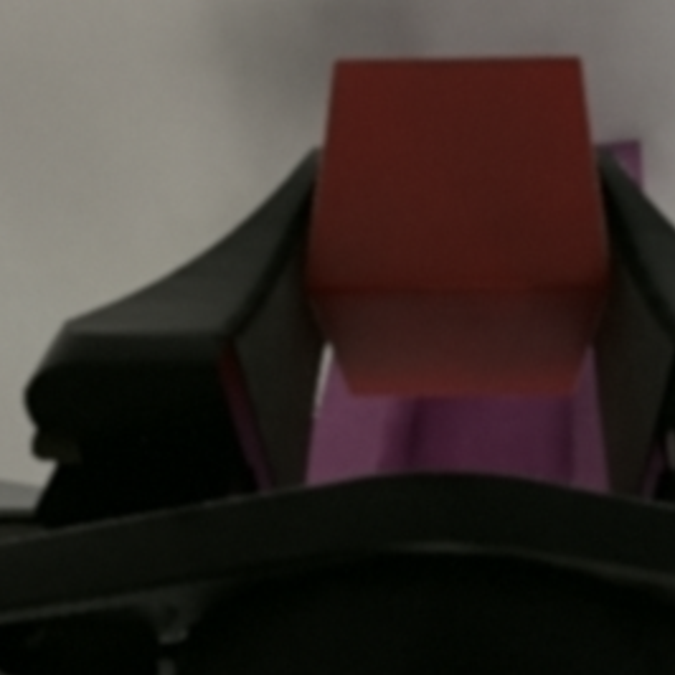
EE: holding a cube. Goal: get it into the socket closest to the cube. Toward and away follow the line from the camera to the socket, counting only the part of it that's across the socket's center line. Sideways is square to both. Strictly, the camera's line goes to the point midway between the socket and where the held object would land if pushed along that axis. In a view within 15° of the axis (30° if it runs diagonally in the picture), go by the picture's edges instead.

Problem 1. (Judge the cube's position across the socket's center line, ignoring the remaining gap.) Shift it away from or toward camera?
Toward
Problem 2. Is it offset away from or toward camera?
Away
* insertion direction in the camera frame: [0.25, 0.62, 0.74]
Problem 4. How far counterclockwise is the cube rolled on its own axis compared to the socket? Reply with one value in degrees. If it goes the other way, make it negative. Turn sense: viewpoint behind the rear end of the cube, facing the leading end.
5
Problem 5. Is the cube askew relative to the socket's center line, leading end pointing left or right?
left
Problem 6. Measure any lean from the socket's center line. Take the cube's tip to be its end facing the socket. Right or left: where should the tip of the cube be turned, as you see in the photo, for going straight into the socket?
right
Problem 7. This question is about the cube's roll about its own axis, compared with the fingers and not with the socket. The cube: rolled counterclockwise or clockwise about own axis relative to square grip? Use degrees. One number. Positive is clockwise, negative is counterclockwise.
-1
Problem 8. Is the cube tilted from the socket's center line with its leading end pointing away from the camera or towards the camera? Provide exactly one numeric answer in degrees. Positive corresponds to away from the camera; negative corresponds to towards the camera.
11
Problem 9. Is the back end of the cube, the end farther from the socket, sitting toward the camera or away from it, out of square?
Toward the camera
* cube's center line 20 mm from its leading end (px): (459, 245)
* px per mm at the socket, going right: 4.0
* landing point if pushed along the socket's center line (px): (493, 363)
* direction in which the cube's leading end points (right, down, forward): [0.02, 0.55, 0.84]
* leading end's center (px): (461, 292)
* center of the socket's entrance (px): (478, 386)
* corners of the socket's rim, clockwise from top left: (404, 305), (574, 298), (572, 487), (373, 483)
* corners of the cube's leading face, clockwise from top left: (364, 202), (557, 200), (575, 397), (347, 399)
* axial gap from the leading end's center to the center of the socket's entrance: 33.3 mm
